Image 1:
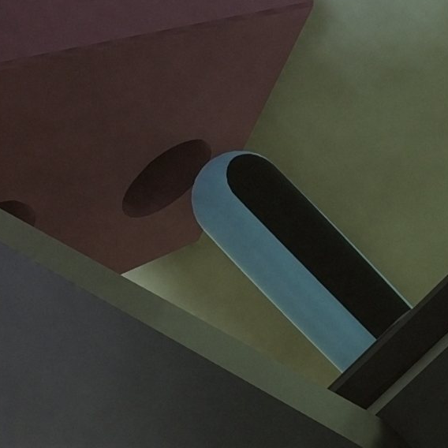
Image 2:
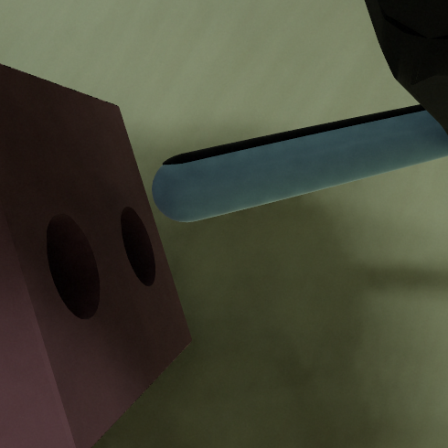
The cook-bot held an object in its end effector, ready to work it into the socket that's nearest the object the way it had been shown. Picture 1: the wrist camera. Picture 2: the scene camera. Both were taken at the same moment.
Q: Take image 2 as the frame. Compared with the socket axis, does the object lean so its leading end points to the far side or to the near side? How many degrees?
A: 6° to the near side

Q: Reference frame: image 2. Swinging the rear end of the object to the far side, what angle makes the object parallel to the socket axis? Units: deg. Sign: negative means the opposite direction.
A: -6

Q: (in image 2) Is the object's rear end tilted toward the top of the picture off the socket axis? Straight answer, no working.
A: No

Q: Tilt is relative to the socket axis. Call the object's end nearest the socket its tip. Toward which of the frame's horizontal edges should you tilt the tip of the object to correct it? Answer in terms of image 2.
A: Toward the bottom edge
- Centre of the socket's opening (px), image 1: (167, 179)
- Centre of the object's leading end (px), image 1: (208, 164)
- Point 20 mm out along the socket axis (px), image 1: (250, 268)
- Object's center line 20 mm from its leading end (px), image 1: (300, 262)
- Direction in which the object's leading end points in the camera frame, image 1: [-0.66, -0.69, 0.29]
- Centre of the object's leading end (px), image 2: (153, 196)
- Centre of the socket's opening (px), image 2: (138, 246)
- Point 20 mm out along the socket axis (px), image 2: (236, 215)
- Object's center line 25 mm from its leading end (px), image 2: (282, 168)
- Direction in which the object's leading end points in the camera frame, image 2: [-0.97, 0.20, 0.16]
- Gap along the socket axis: 6 mm
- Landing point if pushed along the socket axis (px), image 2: (126, 205)
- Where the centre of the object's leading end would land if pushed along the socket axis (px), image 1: (185, 140)
